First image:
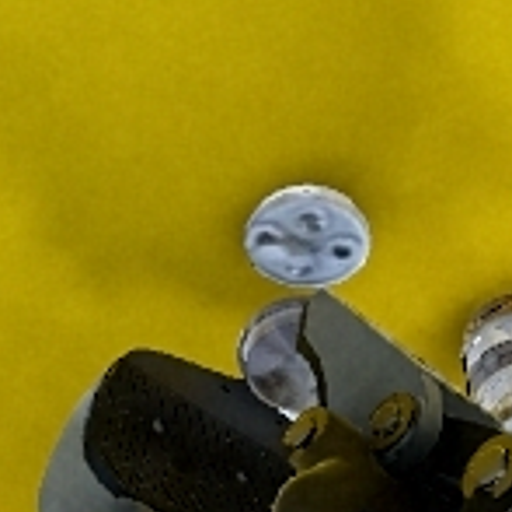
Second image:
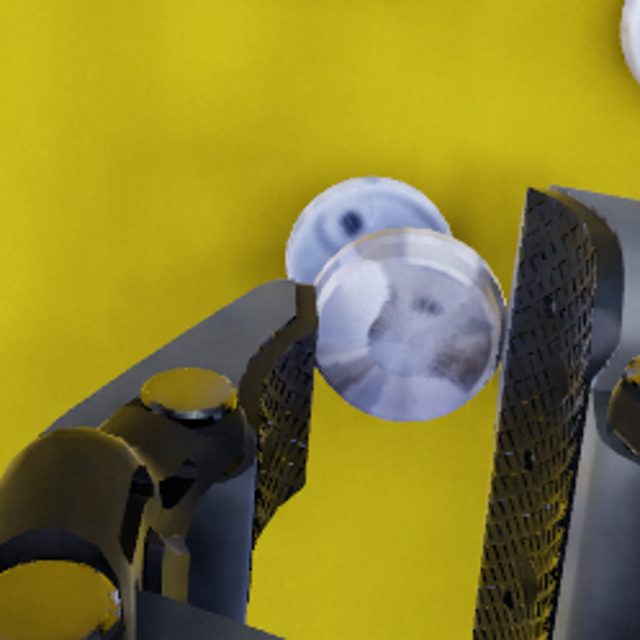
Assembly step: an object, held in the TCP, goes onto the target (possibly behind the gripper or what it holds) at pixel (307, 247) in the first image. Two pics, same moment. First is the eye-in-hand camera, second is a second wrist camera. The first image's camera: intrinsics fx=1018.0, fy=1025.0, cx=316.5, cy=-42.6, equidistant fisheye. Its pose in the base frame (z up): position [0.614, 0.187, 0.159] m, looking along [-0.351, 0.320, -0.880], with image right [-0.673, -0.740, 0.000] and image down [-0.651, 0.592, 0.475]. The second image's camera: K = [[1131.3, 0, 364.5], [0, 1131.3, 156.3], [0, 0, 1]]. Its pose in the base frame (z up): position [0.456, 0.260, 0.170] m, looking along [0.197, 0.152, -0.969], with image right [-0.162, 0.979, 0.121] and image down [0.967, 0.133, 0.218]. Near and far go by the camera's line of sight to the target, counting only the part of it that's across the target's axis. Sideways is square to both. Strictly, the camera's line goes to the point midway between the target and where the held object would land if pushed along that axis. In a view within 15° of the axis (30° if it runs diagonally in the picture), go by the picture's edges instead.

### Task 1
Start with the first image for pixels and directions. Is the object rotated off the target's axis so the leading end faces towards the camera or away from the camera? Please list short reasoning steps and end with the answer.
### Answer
If it were straight, the object would be seen about 50° from end-on
It's seen about 40° from end-on
Its rear end leans 50 - 40 = 10° towards the camera, so its leading end points away from the camera
Answer: away
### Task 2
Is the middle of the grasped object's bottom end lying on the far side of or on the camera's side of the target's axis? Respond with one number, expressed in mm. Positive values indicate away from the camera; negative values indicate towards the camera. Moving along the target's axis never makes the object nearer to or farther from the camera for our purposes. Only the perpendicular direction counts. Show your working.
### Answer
The first image: leading end at (306, 347), target at (307, 247)
The second image: leading end at (406, 318), target at (372, 264)
Let g be the gap along the axis, d the offset away from the first image's camera, and s the offset to the right in the first image
s ≈ 0.0 mm
In the first image it looks 19.2 mm out along the axis: 0.7 g + 0.71 d = 19.2
In the second image it looks 1.5 mm across the axis (right is positive): 0.96 d - 0.28 s = 1.5
Solving: g = 25.8 mm, d = 1.6 mm
Answer: 1.6
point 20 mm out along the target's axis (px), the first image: (306, 319)
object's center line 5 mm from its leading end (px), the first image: (307, 364)
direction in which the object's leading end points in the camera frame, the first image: [-0.02, -0.31, 0.95]
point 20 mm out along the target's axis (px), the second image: (390, 310)
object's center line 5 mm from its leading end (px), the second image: (406, 336)
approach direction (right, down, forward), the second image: [-0.12, -0.22, 0.97]
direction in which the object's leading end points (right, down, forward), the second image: [0.03, -0.31, 0.95]
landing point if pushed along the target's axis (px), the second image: (379, 257)
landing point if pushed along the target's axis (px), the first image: (307, 252)
